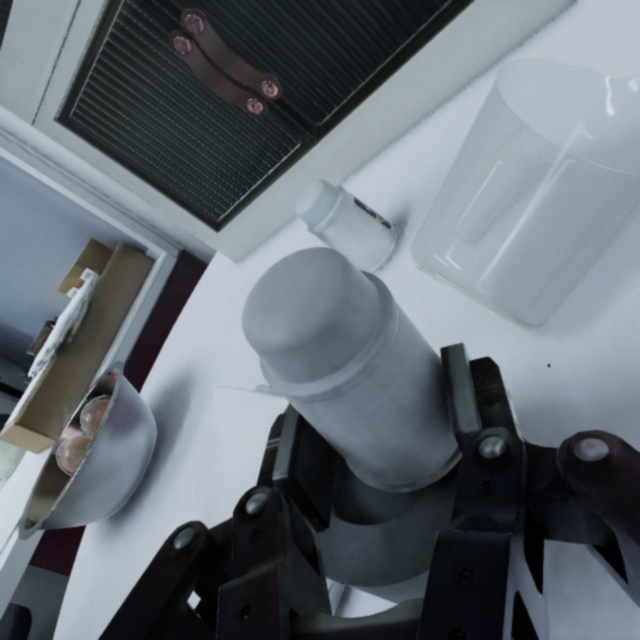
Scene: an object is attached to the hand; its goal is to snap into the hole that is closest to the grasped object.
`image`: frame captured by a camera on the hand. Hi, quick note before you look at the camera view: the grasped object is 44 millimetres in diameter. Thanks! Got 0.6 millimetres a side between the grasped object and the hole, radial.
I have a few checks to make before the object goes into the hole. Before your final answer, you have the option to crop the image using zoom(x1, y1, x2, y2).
zoom(200, 160, 580, 540)
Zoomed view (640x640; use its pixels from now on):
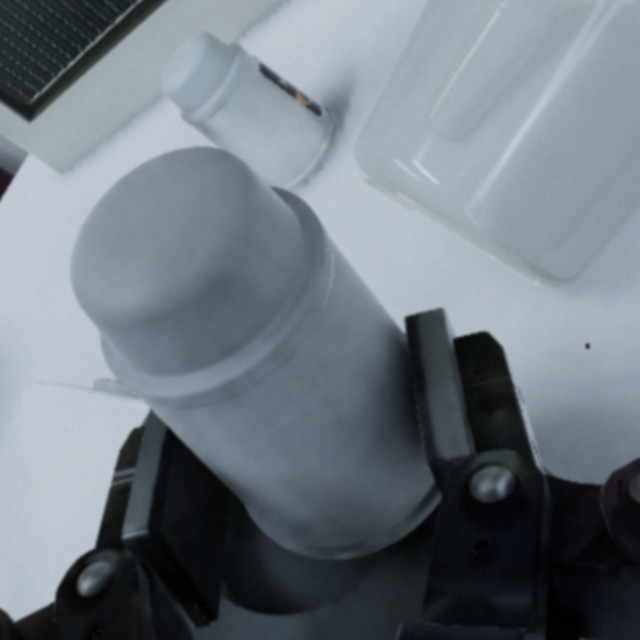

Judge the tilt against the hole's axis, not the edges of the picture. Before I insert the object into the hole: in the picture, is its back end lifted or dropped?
Lifted

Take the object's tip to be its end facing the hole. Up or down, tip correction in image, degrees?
Up 5°

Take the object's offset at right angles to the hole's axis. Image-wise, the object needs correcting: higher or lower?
Lower

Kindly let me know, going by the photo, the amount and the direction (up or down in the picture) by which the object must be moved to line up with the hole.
Down, 5.5 mm
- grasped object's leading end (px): (347, 445)
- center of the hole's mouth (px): (285, 490)
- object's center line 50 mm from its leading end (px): (217, 297)
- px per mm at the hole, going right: 4.9
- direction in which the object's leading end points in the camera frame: [0.50, 0.58, 0.65]
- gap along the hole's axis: 2.3 mm
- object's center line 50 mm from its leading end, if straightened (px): (234, 318)
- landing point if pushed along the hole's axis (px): (351, 450)
